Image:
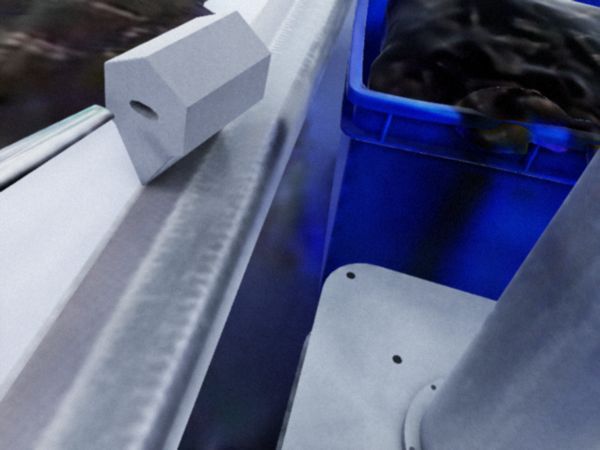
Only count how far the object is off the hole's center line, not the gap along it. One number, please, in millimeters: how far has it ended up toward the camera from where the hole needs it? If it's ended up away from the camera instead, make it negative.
-5.5 mm

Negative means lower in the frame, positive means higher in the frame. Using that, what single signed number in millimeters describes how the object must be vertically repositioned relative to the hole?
-5.3 mm

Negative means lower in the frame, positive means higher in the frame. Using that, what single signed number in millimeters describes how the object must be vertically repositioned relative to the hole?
-5.3 mm

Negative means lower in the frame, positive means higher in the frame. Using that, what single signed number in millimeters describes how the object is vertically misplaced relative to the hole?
+5.3 mm

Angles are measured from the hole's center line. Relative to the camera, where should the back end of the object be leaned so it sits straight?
Away from the camera

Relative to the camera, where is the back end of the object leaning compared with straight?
Toward the camera

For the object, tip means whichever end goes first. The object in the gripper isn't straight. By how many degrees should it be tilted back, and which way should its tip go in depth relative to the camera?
4°, tip toward the camera
